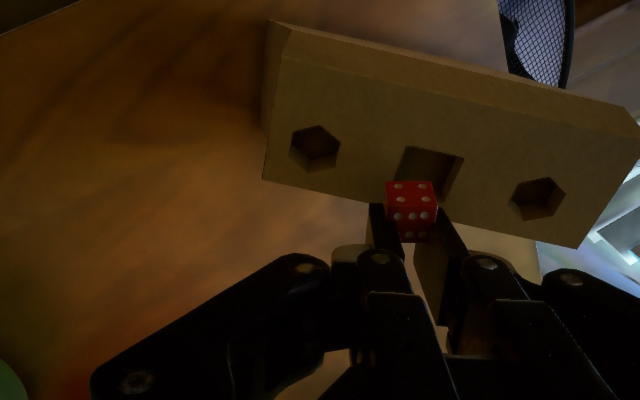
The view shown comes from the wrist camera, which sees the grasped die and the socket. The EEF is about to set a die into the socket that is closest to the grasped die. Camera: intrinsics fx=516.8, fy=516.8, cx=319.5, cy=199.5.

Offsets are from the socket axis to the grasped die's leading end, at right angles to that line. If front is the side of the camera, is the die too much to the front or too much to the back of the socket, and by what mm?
Too much to the front, 1.4 mm.
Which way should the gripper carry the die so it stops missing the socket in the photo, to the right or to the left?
It should carry it to the right.
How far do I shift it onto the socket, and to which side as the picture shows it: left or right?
7.3 mm to the right
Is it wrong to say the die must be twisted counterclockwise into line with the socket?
Yes
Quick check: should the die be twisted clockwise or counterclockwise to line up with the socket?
clockwise
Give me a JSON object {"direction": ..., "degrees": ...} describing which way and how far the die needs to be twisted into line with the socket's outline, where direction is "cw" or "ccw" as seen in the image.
{"direction": "cw", "degrees": 12}
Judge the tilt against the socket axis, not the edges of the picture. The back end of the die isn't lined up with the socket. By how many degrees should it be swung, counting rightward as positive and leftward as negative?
-6°
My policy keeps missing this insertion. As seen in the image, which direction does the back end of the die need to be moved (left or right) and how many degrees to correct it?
Left, 6 degrees
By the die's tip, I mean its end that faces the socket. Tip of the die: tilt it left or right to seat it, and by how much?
Right by 6°
